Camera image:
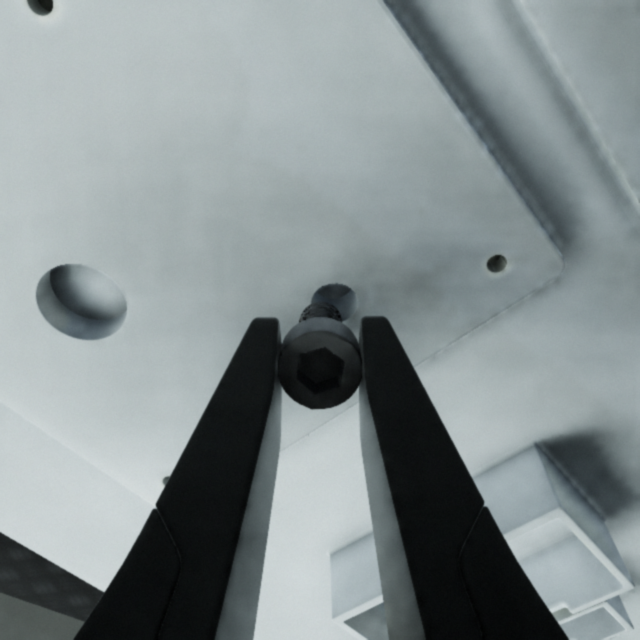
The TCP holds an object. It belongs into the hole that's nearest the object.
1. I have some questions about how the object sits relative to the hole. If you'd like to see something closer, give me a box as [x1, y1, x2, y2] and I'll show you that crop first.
[180, 270, 410, 500]
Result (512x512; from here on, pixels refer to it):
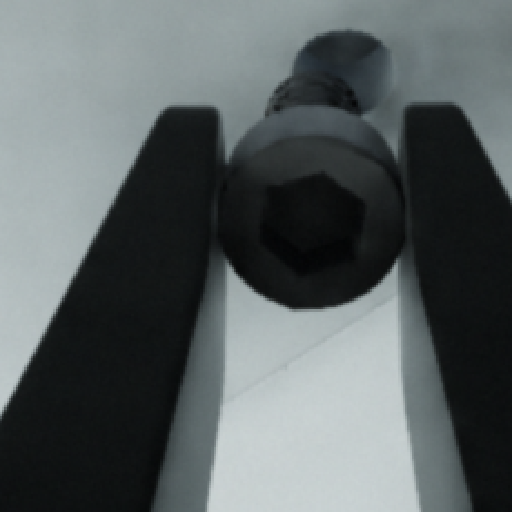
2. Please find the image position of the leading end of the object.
(313, 115)
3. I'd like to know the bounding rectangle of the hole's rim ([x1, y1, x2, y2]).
[293, 31, 394, 117]
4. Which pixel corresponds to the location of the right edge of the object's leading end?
(361, 113)
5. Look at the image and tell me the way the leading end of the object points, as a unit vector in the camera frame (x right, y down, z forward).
[0.00, -0.26, 0.97]
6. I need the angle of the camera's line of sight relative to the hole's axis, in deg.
31°
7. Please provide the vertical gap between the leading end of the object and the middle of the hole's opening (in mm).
3 mm
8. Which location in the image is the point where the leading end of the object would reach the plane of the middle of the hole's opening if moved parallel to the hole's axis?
(312, 97)
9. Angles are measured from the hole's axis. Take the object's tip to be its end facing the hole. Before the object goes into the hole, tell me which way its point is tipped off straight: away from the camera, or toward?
Away
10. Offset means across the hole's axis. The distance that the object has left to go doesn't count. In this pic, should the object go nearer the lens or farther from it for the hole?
Nearer
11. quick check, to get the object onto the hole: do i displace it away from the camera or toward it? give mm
toward the camera, 2 mm
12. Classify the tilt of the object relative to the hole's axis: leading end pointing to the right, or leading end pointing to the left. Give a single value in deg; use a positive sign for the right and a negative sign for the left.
0
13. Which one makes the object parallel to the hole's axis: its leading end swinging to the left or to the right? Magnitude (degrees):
0°
